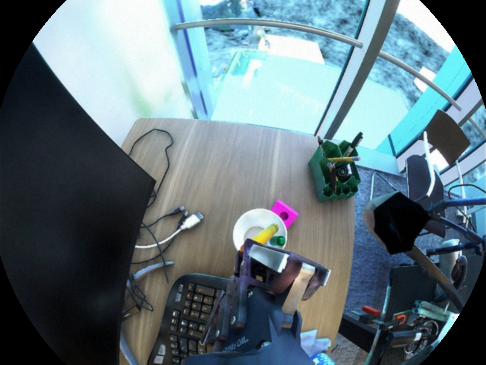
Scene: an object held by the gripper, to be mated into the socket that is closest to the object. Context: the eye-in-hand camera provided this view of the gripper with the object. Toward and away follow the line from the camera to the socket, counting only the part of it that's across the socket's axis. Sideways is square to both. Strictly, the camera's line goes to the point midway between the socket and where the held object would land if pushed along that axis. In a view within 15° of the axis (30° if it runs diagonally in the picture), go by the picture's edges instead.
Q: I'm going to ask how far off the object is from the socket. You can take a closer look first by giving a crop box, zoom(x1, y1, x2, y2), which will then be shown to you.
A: zoom(230, 170, 330, 270)
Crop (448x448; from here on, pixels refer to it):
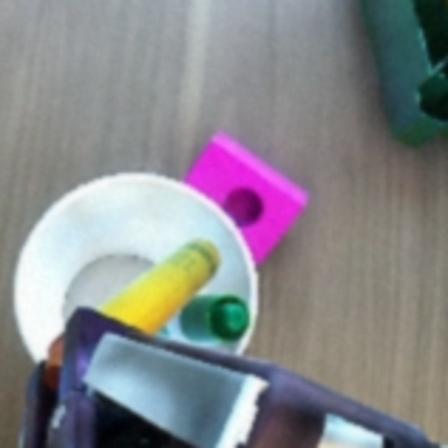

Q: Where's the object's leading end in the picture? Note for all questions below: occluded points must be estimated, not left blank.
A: [199, 260]

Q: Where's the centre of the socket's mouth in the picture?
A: [242, 207]

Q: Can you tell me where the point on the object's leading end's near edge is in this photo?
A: [210, 242]

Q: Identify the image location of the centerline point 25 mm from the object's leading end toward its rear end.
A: [177, 278]

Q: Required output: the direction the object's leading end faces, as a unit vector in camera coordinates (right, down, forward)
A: [0.44, 0.00, 0.90]

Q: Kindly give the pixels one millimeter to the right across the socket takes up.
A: 2.1

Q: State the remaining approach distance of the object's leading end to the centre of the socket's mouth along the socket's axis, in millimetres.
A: Unclear from this far: about 68 to 106 mm. A closer look would settle it.

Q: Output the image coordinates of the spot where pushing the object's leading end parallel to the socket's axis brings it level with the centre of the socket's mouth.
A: [239, 198]

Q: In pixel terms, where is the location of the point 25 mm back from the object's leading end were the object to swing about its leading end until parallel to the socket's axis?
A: [183, 283]

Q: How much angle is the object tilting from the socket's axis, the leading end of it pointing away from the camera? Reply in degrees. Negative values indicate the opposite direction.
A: +1

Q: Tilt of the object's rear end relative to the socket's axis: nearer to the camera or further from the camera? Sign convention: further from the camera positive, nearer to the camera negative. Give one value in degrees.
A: -1

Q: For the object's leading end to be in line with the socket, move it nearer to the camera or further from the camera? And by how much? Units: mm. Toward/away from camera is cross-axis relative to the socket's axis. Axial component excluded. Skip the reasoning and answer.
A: 3 mm further

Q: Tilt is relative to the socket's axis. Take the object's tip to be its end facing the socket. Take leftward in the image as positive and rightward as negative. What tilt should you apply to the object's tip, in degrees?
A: 6°

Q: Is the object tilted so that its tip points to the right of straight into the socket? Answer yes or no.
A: yes

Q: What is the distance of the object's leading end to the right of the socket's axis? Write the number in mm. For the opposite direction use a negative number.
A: -4
